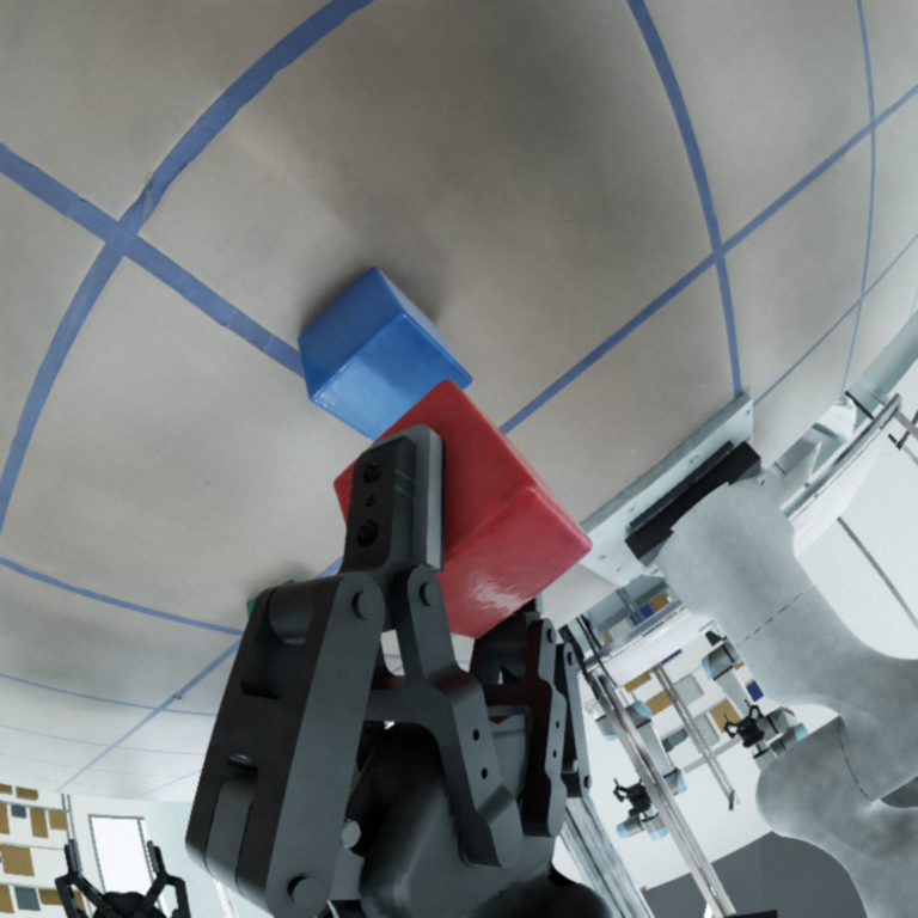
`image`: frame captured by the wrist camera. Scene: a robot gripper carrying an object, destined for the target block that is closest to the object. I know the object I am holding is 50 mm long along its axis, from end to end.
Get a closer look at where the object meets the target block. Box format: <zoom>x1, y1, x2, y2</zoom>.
<zoom>190, 180, 700, 690</zoom>
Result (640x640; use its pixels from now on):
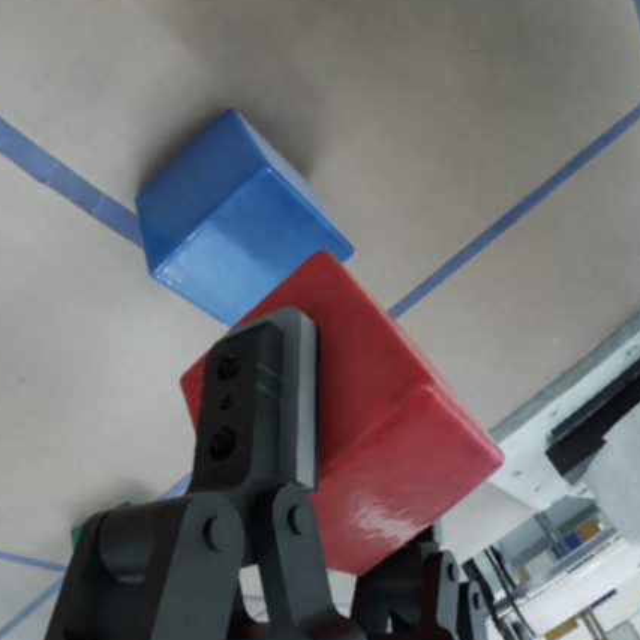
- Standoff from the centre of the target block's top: 41 mm
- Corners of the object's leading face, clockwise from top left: (173, 377), (319, 241), (411, 338), (288, 443)
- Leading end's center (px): (301, 356)

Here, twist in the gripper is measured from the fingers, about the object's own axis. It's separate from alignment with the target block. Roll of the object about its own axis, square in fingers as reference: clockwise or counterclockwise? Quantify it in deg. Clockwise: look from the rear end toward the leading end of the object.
Clockwise, 0.8°
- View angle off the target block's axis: 39.8°
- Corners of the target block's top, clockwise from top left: (148, 278), (268, 165), (358, 253), (251, 344)
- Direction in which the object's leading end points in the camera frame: [-0.41, -0.61, 0.67]

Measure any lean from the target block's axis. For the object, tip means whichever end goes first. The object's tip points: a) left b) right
a

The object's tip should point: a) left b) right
b

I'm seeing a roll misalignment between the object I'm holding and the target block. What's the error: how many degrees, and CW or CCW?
2.1° CW

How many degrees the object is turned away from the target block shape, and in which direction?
2.1° clockwise
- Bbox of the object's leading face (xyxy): [173, 241, 411, 443]

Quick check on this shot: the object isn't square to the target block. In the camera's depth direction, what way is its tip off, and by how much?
Away from the camera, 3.7°

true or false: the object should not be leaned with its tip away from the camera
true
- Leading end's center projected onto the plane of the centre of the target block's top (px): (258, 265)
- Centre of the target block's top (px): (258, 264)

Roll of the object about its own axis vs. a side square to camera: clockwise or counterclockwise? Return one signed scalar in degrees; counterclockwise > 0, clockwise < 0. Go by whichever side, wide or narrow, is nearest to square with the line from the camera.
15.5
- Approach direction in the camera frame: [-0.37, -0.68, 0.63]
